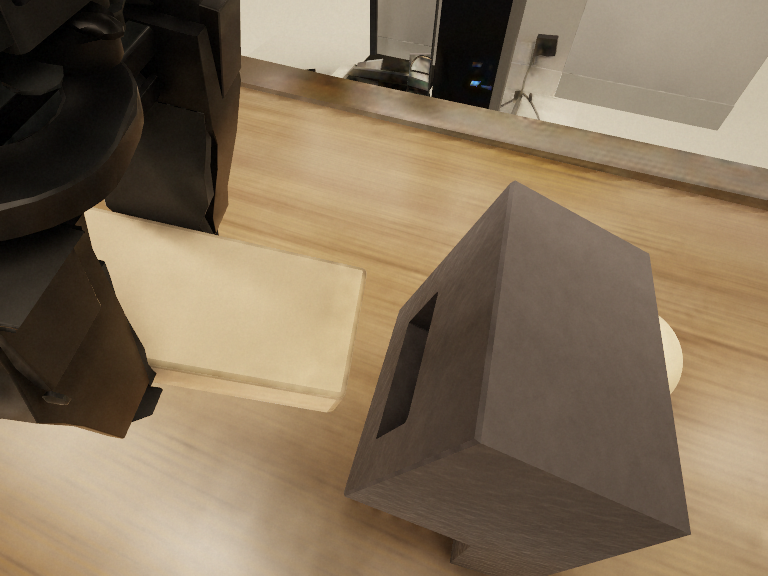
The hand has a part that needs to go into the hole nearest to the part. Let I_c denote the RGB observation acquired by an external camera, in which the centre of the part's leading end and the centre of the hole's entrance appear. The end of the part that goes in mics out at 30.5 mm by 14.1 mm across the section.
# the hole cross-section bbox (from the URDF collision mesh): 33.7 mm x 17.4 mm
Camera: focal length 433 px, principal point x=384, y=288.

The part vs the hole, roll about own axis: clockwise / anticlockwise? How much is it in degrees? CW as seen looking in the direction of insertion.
4.7 degrees clockwise

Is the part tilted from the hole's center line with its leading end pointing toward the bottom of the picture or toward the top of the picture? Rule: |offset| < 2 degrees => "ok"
Up

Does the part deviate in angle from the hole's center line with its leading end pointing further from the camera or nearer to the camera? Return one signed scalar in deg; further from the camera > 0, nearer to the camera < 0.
-1.4

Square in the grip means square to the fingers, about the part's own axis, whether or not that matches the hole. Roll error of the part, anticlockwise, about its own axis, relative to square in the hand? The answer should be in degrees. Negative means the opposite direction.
-6.2

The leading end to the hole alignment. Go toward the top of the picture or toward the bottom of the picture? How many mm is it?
0 mm
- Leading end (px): x=353, y=340
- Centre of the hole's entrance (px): x=408, y=363
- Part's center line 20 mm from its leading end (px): x=263, y=321
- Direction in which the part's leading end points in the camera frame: [0.96, 0.22, 0.15]
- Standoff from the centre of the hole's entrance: 14 mm
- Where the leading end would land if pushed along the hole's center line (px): x=410, y=365
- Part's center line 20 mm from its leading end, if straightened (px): x=270, y=302
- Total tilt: 12.6 degrees
